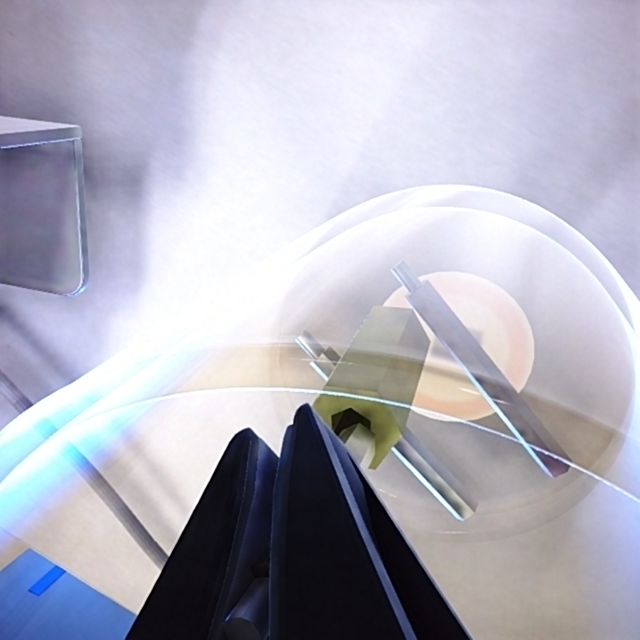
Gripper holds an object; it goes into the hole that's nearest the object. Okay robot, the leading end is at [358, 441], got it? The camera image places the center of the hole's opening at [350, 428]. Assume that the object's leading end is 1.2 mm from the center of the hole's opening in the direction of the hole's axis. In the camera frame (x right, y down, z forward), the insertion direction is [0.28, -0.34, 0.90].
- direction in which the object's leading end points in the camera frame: [0.23, -0.09, 0.97]
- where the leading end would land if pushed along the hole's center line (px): [360, 437]

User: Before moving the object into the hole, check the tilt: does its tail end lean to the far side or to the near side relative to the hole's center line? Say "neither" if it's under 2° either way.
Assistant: near side

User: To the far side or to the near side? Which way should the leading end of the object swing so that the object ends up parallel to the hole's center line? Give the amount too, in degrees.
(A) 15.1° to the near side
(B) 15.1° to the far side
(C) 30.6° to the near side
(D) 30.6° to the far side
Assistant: A

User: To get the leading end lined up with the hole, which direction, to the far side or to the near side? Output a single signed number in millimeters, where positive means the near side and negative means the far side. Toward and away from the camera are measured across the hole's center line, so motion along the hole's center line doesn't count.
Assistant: 0.7
